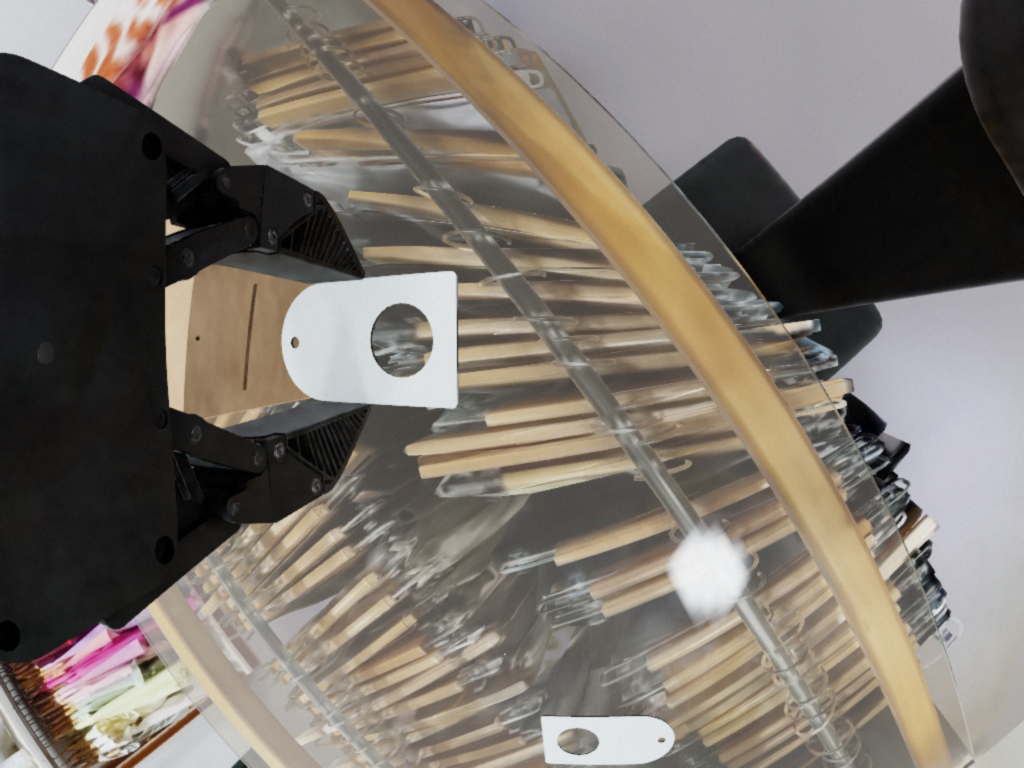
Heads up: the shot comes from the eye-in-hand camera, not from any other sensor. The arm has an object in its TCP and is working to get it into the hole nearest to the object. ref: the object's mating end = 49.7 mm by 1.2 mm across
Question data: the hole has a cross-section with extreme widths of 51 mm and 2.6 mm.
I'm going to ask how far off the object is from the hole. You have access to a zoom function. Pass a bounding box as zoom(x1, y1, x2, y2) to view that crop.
zoom(190, 190, 560, 560)
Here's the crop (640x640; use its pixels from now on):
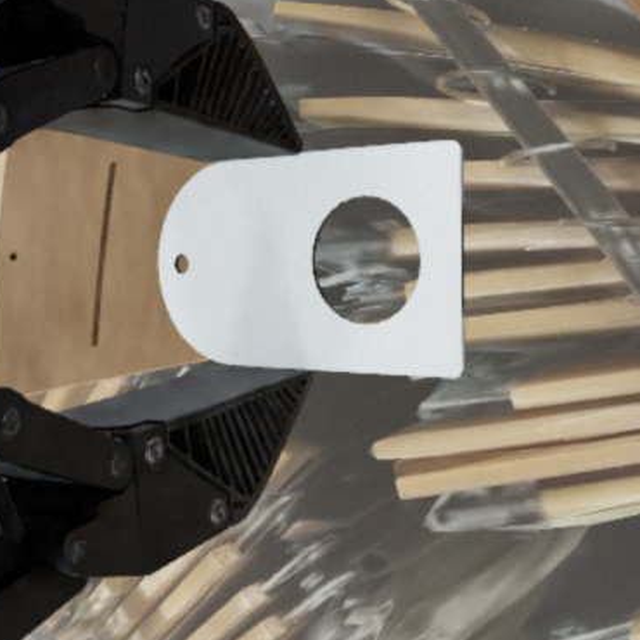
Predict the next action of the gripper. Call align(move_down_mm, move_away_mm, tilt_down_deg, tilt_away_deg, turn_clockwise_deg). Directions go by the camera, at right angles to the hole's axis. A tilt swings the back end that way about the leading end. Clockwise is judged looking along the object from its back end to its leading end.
align(0.2, 0.3, 8, 8, 1)
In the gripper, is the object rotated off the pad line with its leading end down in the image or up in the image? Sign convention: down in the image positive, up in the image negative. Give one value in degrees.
-1
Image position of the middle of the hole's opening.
(102, 254)
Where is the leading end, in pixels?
(159, 264)
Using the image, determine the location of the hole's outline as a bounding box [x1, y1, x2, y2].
[91, 161, 116, 346]
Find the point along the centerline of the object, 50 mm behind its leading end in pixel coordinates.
(311, 261)
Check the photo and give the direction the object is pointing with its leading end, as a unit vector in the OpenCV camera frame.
[-0.95, -0.03, 0.32]
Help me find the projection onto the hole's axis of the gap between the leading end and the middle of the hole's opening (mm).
21.7 mm
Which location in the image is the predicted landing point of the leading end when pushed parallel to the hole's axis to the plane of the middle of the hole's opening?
(101, 253)
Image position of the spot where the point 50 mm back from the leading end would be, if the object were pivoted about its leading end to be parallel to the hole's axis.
(322, 294)
